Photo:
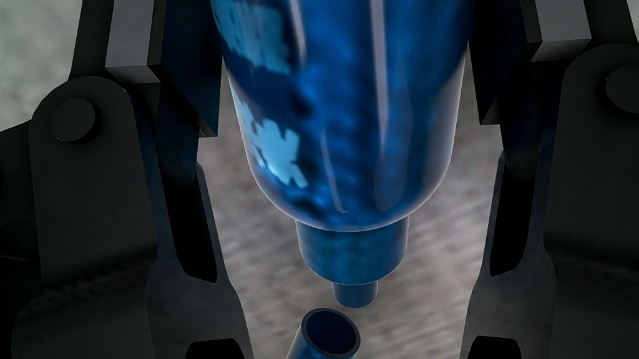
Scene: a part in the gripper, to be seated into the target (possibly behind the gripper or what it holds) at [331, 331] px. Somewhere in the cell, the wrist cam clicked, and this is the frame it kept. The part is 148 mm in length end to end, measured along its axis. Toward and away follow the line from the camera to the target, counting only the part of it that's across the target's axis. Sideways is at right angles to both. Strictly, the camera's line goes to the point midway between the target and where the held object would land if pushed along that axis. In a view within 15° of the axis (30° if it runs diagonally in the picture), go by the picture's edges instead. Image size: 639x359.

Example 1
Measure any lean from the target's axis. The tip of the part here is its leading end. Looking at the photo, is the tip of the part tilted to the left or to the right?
To the right.
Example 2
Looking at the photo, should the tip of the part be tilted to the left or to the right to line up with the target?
To the left.
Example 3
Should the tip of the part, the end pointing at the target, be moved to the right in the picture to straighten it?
No
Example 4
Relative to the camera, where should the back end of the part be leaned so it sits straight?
Away from the camera
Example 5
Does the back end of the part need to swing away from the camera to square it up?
Yes
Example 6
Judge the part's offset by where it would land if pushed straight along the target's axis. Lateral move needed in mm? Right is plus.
-1.0 mm
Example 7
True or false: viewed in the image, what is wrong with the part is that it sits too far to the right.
True
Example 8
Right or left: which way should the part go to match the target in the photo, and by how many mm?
Left, 1.0 mm
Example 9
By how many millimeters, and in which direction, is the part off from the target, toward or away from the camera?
2.5 mm away from the camera
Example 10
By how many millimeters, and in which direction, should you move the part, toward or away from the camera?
2.5 mm toward the camera
